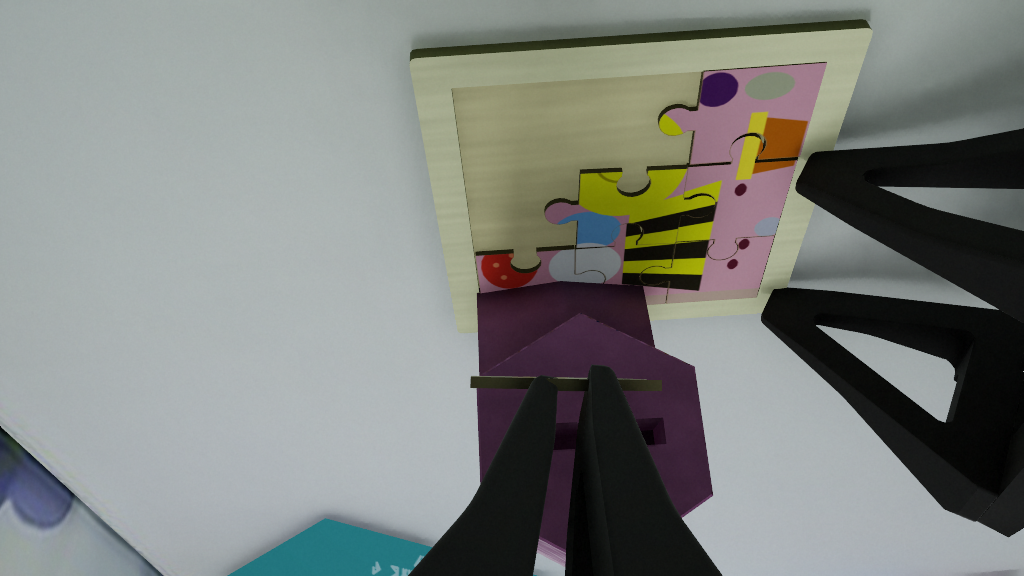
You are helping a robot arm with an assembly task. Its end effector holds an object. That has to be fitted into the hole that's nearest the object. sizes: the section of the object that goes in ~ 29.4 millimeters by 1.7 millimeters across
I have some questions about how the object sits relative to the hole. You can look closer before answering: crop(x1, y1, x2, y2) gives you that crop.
crop(340, 156, 760, 576)
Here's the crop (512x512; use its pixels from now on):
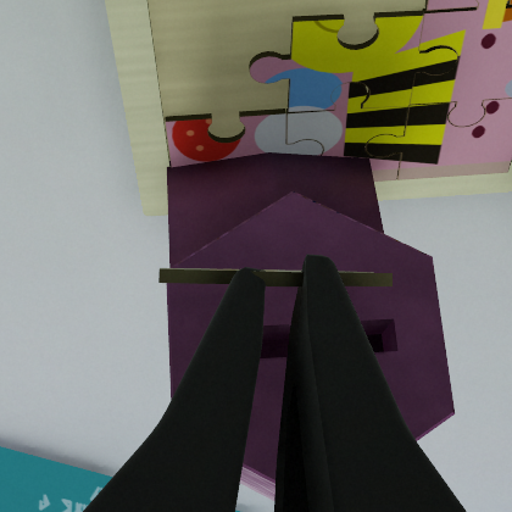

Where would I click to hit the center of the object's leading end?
(249, 274)

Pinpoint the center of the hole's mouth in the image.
(307, 339)

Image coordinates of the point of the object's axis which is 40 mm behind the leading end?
(273, 278)

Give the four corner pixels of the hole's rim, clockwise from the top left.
(216, 328), (393, 318), (398, 351), (218, 360)

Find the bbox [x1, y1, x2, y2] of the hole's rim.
[216, 318, 398, 360]

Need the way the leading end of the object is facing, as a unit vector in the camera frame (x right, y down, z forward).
[-0.04, 0.10, 0.99]

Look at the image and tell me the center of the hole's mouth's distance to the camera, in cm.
19.0 cm

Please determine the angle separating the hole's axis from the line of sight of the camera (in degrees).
13.0°

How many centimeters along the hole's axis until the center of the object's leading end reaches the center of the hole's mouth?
Hard to tell from nearly end-on: roughly 2.30 to 4.30 cm. A side view would settle it.

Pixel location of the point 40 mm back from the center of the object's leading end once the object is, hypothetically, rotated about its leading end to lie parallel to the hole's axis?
(263, 190)

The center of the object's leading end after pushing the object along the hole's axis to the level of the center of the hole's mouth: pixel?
(242, 312)

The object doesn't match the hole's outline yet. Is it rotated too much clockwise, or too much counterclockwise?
It's rotated too much clockwise.

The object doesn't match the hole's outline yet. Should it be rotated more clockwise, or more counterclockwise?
It should be rotated more counterclockwise.

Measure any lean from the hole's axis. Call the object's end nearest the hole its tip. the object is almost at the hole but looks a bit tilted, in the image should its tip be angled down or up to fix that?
its tip should be angled down.

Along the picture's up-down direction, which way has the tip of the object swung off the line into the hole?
Upward

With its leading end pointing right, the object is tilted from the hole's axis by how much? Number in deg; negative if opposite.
-1.6

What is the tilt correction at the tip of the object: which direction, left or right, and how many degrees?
Right, 1.6°

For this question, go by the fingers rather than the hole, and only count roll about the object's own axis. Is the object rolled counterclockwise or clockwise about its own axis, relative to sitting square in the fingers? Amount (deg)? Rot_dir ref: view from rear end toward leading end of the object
Counterclockwise, 6.8°

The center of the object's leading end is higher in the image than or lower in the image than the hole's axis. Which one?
Higher
